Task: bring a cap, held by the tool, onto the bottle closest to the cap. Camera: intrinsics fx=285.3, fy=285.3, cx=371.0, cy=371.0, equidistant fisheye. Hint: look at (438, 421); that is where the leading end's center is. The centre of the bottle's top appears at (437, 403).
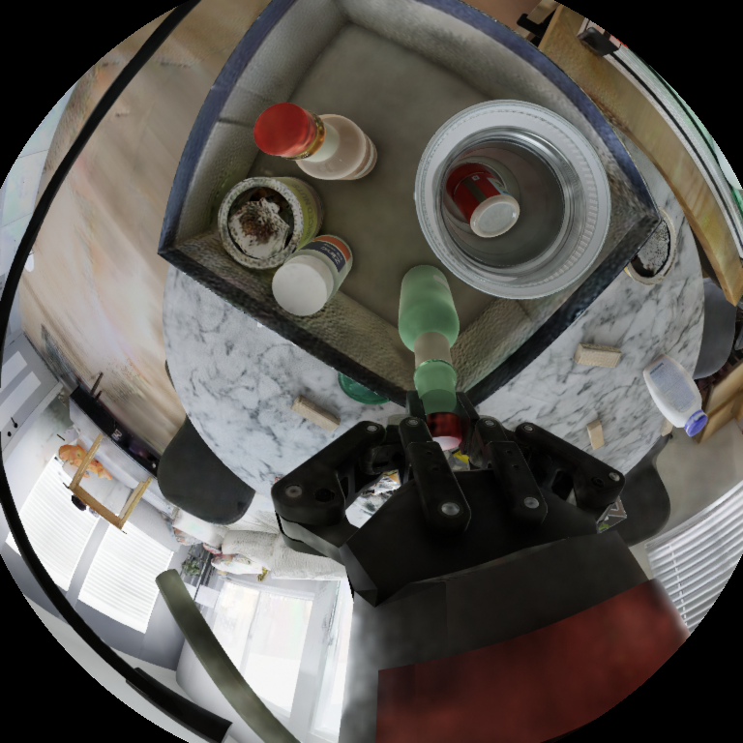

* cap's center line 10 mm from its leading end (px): (440, 438)
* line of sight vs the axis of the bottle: 44 degrees
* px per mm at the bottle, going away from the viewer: 1.3
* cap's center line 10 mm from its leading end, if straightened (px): (439, 435)
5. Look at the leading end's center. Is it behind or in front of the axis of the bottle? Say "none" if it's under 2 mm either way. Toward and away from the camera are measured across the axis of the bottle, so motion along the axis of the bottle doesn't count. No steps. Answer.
behind
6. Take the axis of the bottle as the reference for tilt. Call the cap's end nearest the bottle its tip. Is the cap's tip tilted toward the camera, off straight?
Yes.
